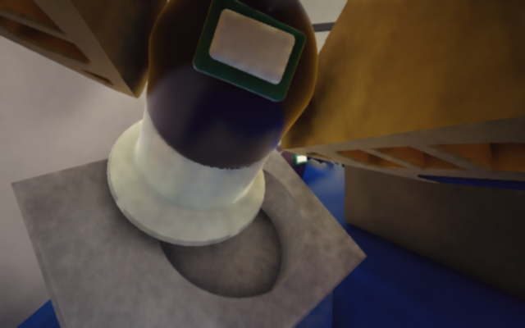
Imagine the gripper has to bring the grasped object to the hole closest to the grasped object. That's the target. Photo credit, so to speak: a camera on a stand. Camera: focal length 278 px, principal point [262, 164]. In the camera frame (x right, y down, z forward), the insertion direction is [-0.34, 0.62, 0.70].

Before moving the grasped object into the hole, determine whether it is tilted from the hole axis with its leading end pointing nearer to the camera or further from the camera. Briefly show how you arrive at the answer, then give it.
If it were straight, the grasped object would be seen about 38° from end-on
It's seen about 34° from end-on
Its back end leans 38 - 34 = 4° nearer to the camera, so its leading end points further from the camera
Final answer: Further

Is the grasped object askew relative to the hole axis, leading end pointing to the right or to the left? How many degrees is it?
4° left

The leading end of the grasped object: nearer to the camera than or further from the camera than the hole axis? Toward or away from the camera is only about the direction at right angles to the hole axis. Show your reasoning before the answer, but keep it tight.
Leading end at [193, 172], hole at [236, 216]
Gap along the axis ≈ 4.4 mm
Pushed straight in, it lands at [191, 180]
Its miss has a component of 17.2 px further from the camera
Scale that way ≈ 2.52 px/mm
Offset = 17.2 / 2.52 = 6.8 mm
Final answer: Further

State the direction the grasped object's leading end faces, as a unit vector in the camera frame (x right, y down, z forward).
[-0.39, 0.55, 0.74]
